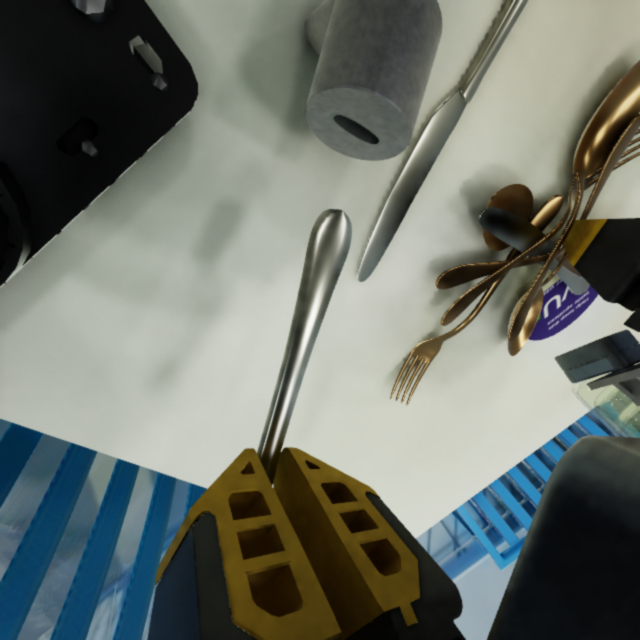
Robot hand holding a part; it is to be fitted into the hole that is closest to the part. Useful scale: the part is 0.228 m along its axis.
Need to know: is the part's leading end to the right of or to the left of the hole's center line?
right
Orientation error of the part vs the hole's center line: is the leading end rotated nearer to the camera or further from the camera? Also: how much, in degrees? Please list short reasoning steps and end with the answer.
If it were straight, the part would be seen about 72° from end-on
It's seen about 71° from end-on
Its tail end leans 72 - 71 = 1° nearer to the camera, so its leading end points further from the camera
Final answer: further, 1 deg
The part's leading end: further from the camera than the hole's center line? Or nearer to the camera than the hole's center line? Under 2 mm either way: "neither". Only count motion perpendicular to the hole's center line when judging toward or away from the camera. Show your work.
Leading end at (339, 210), hole at (356, 130)
Gap along the axis ≈ 28.0 mm
Pushed straight in, it lands at (359, 138)
Its miss has a component of 6.9 px further from the camera
Scale that way ≈ 1.63 px/mm
Offset = 6.9 / 1.63 = 4.2 mm
Final answer: further
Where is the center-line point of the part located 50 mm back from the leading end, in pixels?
(303, 337)
